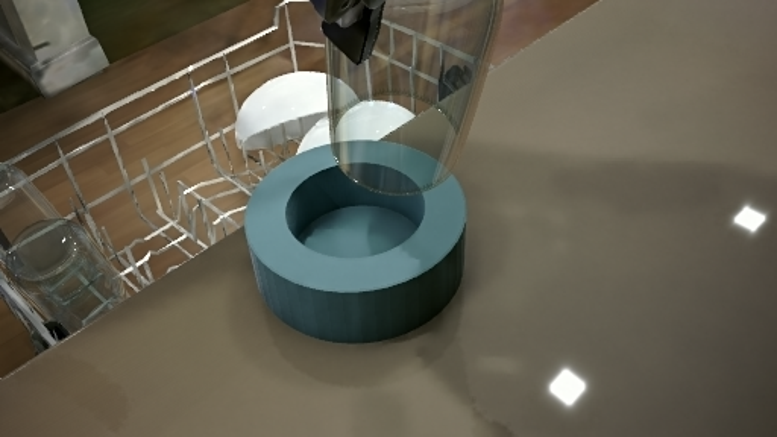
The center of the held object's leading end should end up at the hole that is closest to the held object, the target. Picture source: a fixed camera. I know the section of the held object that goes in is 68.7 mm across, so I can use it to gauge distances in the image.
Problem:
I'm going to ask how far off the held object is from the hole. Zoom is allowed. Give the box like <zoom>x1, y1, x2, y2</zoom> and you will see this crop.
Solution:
<zoom>220, 0, 620, 400</zoom>
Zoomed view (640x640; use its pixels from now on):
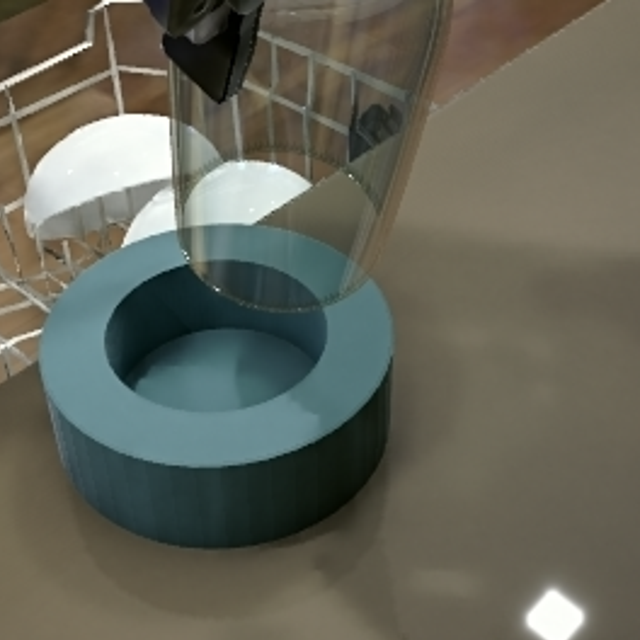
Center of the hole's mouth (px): (215, 331)
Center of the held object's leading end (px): (281, 227)
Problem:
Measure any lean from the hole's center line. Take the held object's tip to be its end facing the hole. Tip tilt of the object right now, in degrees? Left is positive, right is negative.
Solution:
+5°
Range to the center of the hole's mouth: 39.3 cm
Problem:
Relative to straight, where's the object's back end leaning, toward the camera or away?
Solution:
It's leaning toward the camera.
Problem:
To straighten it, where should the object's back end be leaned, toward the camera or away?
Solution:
It should be leaned away from the camera.
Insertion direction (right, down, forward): [0.04, 0.72, 0.69]
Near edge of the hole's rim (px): (218, 412)
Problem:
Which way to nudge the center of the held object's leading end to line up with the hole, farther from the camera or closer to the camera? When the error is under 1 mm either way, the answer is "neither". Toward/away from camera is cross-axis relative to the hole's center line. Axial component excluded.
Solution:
Closer
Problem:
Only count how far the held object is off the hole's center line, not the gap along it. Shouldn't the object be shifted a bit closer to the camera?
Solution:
Yes
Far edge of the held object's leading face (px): (276, 148)
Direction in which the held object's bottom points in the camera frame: [-0.07, 0.54, 0.84]
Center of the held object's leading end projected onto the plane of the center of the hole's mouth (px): (284, 303)
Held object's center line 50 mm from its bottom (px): (295, 114)
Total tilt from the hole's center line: 15°
